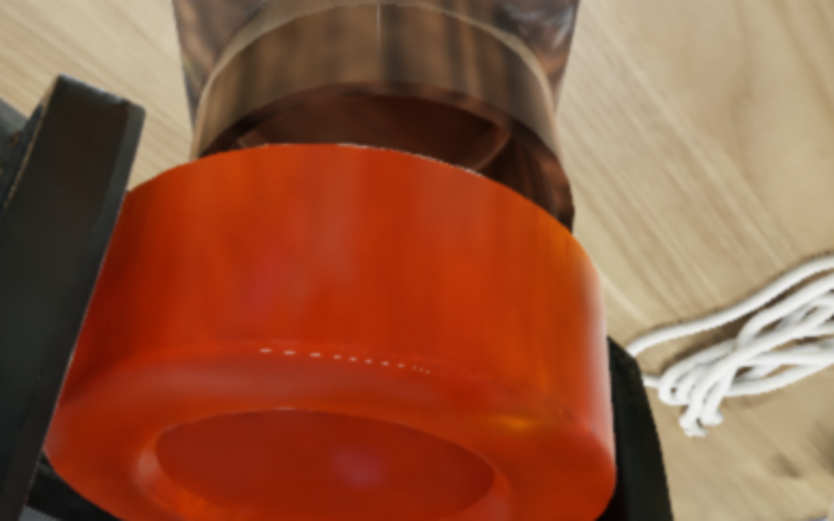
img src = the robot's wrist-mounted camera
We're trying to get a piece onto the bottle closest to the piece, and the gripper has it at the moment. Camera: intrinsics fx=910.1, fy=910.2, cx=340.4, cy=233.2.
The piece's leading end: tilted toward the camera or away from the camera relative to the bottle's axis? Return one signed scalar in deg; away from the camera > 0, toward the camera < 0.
-7
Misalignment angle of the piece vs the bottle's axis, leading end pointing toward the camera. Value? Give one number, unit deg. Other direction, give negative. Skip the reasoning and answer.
7
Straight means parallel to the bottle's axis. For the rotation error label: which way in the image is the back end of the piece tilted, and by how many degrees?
Left, 4°
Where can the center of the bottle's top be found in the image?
x=375, y=237
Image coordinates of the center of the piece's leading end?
x=340, y=312
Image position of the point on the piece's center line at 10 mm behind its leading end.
x=329, y=418
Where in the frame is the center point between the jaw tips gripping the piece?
x=327, y=262
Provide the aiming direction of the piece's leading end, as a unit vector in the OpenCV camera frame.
[0.08, -0.80, 0.59]
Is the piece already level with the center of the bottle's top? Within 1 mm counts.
No
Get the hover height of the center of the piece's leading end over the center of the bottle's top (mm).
9.5
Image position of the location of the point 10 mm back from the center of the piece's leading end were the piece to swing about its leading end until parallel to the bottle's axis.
x=337, y=411
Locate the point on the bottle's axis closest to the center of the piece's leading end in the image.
x=375, y=317
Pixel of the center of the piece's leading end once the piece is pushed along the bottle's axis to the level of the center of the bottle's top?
x=342, y=233
